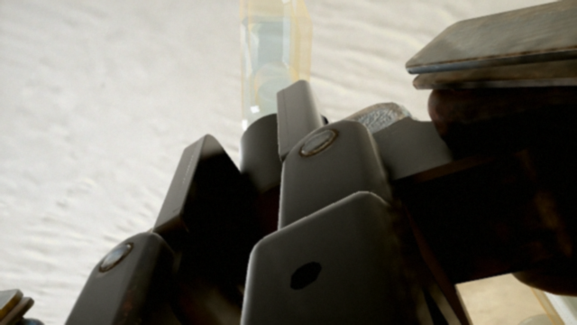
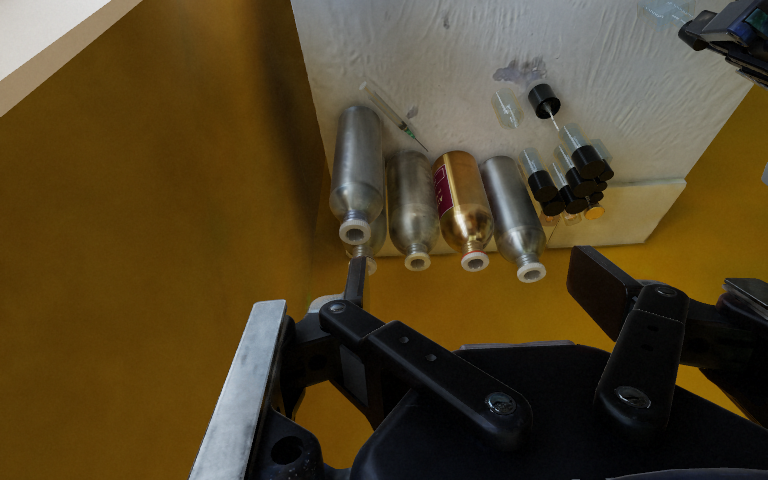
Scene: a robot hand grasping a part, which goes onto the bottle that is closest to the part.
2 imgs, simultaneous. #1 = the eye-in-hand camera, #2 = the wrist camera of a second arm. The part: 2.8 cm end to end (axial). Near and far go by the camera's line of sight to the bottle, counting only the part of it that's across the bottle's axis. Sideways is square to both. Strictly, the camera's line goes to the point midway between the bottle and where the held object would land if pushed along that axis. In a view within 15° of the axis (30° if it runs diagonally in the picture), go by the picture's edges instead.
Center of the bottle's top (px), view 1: (279, 99)
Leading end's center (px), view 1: (279, 149)
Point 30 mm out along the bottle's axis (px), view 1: (287, 160)
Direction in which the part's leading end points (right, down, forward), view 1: [-0.11, -0.53, 0.84]
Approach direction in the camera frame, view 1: [-0.08, -0.53, 0.84]
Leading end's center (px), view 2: (688, 29)
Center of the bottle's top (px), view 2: (682, 21)
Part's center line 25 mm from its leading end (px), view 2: (703, 40)
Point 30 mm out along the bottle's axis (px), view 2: (698, 32)
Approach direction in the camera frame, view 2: [-0.02, -0.76, 0.65]
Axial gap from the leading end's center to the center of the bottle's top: 19.5 mm
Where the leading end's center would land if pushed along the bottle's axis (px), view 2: (678, 22)
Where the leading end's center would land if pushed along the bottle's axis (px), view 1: (275, 112)
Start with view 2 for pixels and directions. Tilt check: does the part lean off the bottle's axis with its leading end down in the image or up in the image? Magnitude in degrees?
Up, 1°
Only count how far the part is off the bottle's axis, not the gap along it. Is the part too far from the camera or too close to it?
Too close to the camera, by 3.0 mm.
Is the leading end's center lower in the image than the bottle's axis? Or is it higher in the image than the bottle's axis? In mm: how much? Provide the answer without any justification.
Lower, 2.3 mm
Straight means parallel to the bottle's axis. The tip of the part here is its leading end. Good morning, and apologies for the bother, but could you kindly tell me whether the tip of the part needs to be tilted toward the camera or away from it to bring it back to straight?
Away
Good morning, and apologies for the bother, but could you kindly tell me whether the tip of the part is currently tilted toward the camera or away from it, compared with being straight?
Toward
